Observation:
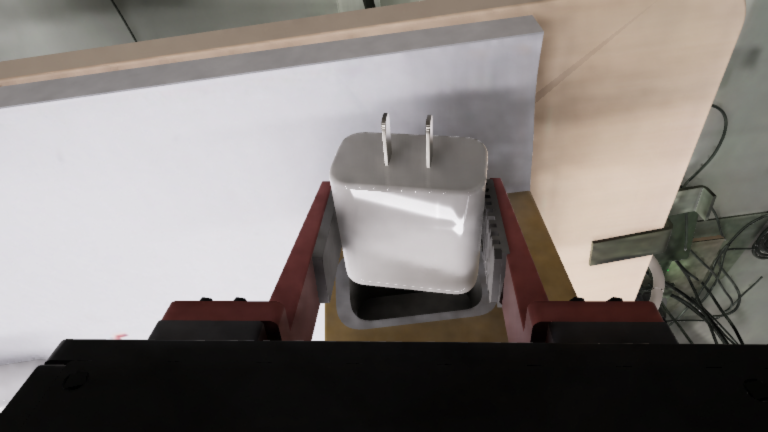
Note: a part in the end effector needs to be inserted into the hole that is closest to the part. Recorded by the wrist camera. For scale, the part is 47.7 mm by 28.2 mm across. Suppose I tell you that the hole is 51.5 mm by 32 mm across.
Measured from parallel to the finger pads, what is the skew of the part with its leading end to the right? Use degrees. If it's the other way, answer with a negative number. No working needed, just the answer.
0.3
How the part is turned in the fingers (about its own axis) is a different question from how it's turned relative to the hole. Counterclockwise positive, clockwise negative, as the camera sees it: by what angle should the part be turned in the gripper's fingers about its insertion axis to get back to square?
7.7°
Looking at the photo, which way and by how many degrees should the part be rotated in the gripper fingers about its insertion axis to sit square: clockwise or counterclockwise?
counterclockwise, 7.7°
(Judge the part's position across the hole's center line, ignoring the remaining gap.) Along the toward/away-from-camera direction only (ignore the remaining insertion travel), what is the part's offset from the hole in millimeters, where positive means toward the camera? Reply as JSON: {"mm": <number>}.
{"mm": 4}
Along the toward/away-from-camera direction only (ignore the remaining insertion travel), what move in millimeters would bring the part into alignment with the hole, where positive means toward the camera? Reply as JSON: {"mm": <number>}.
{"mm": -4}
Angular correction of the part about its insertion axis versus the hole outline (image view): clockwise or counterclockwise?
counterclockwise
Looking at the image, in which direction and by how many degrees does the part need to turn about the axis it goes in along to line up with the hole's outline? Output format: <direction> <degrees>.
counterclockwise 15.4
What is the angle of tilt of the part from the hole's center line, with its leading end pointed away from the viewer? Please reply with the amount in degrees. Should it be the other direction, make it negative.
-0.5
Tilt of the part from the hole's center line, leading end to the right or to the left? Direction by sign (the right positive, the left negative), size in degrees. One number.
-0.5
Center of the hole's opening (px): (413, 281)
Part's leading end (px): (413, 263)
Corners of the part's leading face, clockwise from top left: (360, 232), (478, 242), (474, 299), (344, 285)
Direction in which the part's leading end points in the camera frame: [0.07, 0.72, 0.69]
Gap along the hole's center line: 15 mm
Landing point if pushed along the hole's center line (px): (414, 288)
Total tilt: 0.7 degrees
